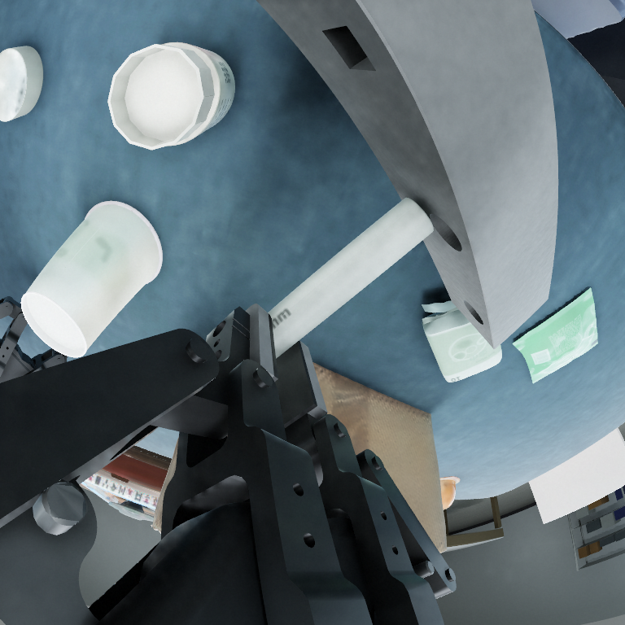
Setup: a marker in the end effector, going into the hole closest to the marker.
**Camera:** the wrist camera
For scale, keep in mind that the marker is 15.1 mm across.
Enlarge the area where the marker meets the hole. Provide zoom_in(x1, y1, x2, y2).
zoom_in(310, 120, 510, 320)
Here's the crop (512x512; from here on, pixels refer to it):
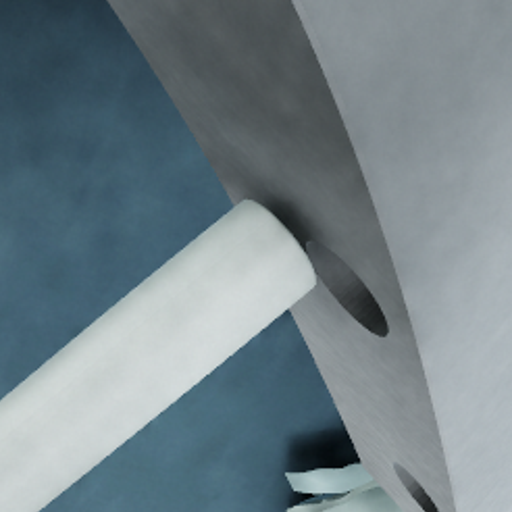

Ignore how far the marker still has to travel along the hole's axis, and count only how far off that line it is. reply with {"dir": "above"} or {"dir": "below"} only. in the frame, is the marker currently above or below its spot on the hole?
{"dir": "above"}

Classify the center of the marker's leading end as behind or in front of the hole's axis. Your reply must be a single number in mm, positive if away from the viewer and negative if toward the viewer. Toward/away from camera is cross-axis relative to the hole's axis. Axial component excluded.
-0.6

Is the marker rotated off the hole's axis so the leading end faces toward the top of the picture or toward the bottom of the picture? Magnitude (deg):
1° down
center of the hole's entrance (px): (346, 289)
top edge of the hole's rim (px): (307, 242)
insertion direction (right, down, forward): [0.74, -0.63, -0.22]
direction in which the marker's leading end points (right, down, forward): [0.75, -0.62, -0.22]
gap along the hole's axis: 2.9 mm
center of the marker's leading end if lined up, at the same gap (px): (331, 302)
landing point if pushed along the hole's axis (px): (296, 228)
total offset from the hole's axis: 10.7 mm
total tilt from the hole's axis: 1°
